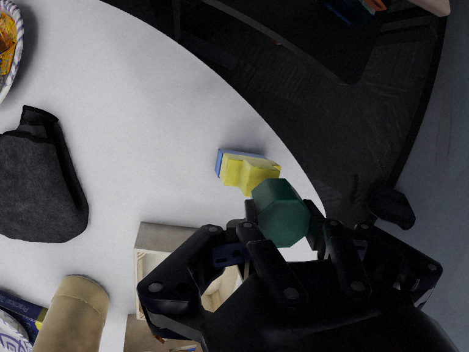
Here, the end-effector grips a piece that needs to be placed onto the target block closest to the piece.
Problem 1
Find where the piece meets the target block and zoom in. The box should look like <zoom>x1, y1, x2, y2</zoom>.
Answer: <zoom>200, 140, 330, 270</zoom>
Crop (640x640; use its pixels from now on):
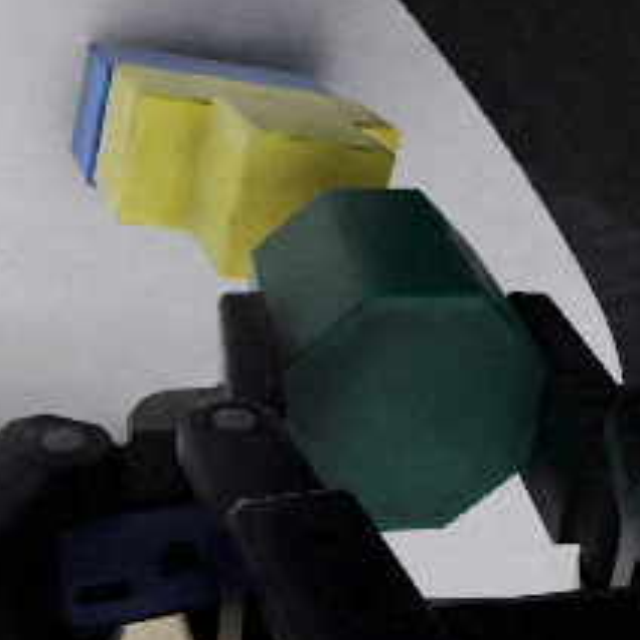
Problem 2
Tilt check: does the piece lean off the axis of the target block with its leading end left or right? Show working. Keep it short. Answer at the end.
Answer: Leading end at (359, 293)
30 mm back along its center line: (394, 383)
If it were straight, that would be at (437, 377)
The difference has a component of 40.5 px left
At about 6.51 px/mm, that's 40.5 / 6.51 = 6.2 mm
Its back end leans asin(6.2 / 30) = 12° that way, so its leading end points right
=> Right
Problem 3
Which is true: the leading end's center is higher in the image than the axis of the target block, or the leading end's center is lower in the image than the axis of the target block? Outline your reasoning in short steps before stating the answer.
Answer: Leading end at (359, 293), target block at (308, 216)
Gap along the axis ≈ 32.5 mm
Pushed straight on, it lands at (295, 224)
Its miss has a component of 7.5 px down in the image
Scale that way ≈ 4.96 px/mm
Offset = 7.5 / 4.96 = 1.5 mm
=> Lower
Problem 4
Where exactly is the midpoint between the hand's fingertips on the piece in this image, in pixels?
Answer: (380, 346)
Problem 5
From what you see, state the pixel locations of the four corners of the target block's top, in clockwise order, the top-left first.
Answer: (251, 128), (400, 152), (360, 296), (214, 280)
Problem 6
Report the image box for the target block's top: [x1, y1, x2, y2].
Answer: [214, 128, 400, 296]
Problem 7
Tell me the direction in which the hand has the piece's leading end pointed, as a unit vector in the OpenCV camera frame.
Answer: [-0.02, -0.33, 0.94]
